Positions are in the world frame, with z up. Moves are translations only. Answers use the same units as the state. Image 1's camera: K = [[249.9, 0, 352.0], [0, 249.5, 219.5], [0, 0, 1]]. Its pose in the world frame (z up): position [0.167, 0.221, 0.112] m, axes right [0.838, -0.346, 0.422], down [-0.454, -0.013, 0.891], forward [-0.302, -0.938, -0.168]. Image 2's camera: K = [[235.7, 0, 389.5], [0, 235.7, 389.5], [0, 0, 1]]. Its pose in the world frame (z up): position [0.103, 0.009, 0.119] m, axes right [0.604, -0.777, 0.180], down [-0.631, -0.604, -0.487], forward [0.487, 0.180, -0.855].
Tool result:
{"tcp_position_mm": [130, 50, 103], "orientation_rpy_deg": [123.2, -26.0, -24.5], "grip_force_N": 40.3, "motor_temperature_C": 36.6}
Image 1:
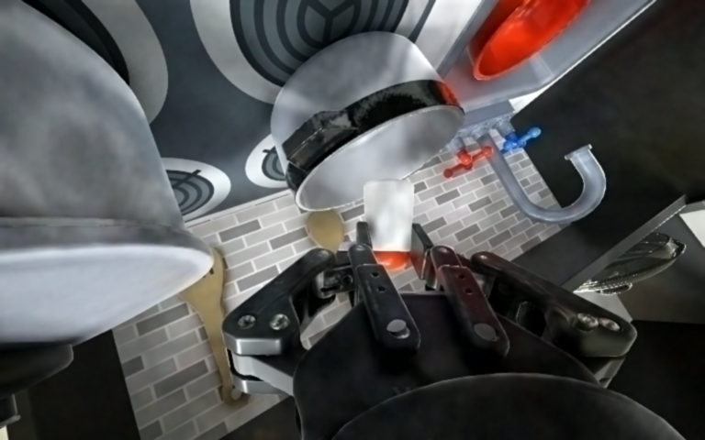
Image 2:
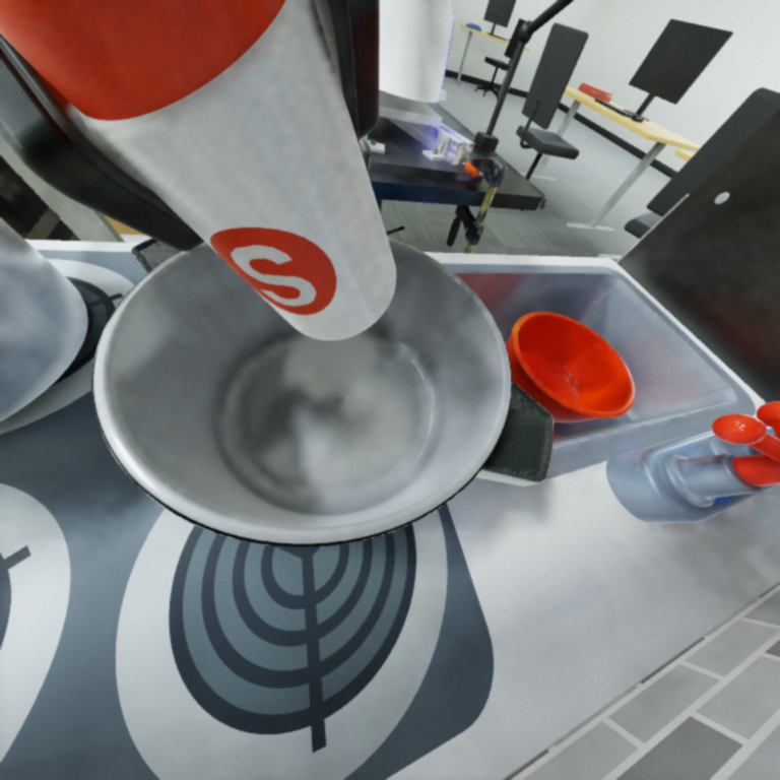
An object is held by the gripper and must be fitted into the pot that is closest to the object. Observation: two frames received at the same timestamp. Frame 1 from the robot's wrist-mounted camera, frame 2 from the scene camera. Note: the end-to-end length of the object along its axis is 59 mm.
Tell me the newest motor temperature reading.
36.6 C
